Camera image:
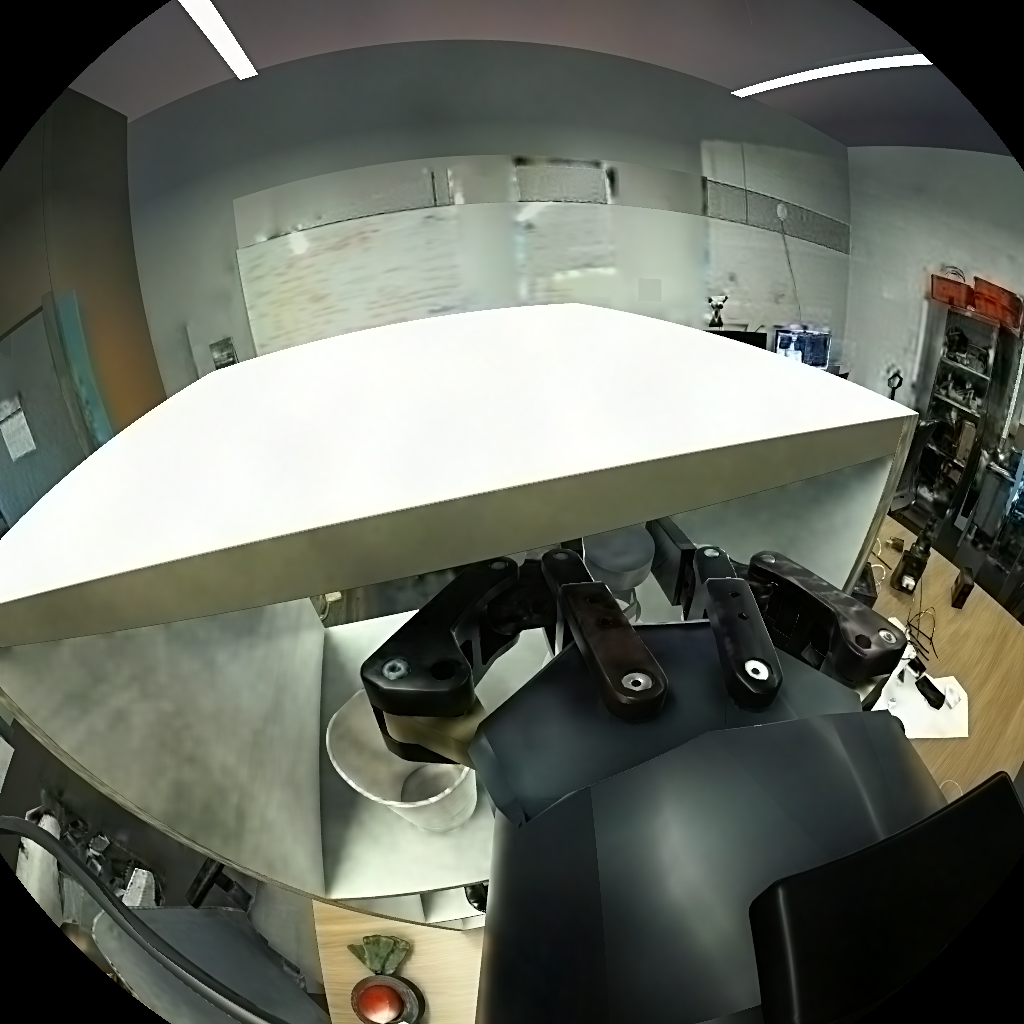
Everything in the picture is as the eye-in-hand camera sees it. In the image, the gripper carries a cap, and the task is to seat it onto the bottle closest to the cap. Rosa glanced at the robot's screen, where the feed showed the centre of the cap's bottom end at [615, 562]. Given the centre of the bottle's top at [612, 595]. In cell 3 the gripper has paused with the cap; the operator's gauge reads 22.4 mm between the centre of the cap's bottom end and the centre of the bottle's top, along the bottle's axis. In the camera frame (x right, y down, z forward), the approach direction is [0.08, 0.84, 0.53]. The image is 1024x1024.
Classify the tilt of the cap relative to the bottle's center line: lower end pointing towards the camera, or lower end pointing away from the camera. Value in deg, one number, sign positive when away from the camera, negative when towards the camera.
10
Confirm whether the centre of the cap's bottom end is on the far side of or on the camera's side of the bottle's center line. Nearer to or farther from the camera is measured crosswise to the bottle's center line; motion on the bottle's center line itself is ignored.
camera's side
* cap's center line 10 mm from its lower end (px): [618, 544]
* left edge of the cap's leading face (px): [580, 558]
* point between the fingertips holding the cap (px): [611, 532]
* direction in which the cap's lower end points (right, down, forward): [0.07, 0.73, 0.68]
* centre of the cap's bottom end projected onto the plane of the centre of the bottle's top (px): [611, 603]
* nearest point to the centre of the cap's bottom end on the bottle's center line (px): [616, 555]
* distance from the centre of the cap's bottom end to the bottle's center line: 4.5 mm
